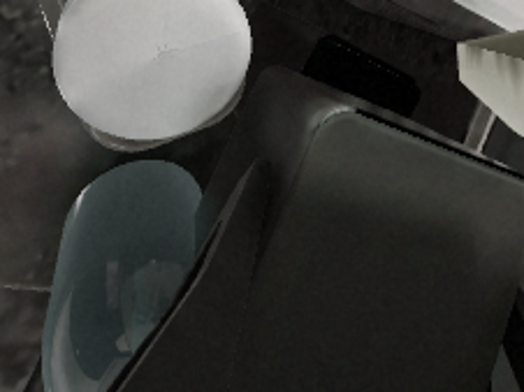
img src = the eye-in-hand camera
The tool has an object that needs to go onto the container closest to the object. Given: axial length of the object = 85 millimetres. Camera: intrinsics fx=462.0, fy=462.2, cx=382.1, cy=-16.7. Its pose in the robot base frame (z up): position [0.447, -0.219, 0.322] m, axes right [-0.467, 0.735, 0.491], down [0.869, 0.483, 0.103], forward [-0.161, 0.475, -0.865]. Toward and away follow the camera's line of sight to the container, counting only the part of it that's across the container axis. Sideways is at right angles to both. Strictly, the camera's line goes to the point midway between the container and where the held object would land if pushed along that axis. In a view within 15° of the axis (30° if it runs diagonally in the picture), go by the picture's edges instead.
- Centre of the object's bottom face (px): (308,170)
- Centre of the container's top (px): (353,122)
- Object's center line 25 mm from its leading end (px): (326,192)
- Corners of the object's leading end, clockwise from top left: (265,59), (408,118), (348,275), (184,233)
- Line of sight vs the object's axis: 23 degrees
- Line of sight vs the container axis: 34 degrees
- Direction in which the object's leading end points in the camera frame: [-0.40, 0.06, 0.92]
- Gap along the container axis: 30.5 mm
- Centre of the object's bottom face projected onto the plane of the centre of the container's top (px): (284,139)
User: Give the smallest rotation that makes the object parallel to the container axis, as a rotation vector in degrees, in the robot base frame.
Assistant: [-10, 5, 0]
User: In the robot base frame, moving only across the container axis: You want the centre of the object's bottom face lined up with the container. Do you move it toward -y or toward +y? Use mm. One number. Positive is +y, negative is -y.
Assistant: 28.8
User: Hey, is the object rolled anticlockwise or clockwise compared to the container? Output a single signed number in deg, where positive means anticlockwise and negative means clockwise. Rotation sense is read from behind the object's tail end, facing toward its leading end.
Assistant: 3
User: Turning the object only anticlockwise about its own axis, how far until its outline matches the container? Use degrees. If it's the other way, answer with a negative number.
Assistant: -3
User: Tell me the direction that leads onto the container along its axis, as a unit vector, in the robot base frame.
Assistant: [0.00, 0.00, -1.00]
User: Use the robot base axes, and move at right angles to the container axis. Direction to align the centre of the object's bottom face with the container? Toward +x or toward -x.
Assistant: -x
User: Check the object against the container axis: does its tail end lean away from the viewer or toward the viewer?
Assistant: Toward
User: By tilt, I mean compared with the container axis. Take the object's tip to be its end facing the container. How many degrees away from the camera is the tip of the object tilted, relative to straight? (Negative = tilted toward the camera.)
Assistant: 11°
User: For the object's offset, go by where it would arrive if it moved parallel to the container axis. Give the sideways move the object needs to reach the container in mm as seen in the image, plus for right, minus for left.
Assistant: +27.4 mm
